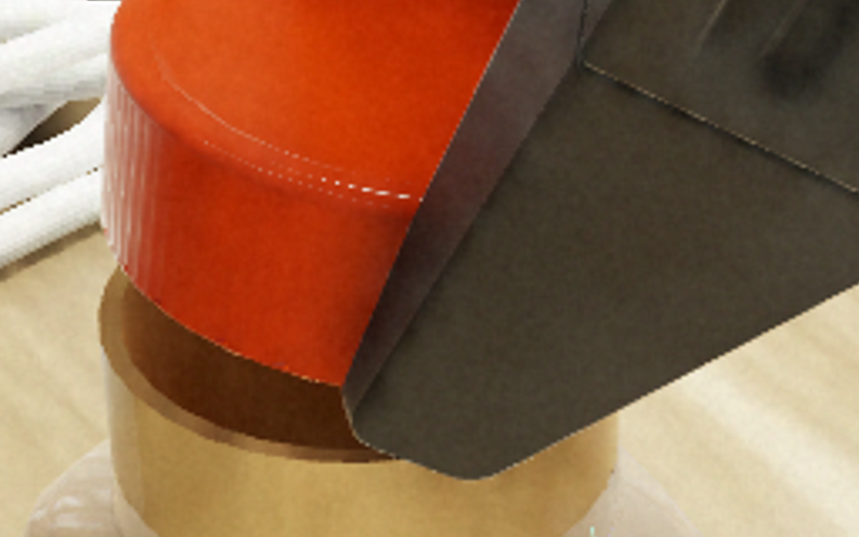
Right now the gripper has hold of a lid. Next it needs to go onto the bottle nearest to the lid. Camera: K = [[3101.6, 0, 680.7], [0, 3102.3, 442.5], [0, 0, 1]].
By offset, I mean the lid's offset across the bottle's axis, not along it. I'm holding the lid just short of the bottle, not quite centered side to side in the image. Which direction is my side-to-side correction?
Leftward.
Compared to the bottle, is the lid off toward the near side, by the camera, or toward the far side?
Toward the far side, 4.3 mm.
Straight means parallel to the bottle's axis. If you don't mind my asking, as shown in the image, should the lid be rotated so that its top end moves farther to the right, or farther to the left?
Its top end should move 7° farther to the left.
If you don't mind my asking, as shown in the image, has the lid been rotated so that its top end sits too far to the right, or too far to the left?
Its top end sits 7° too far to the right.
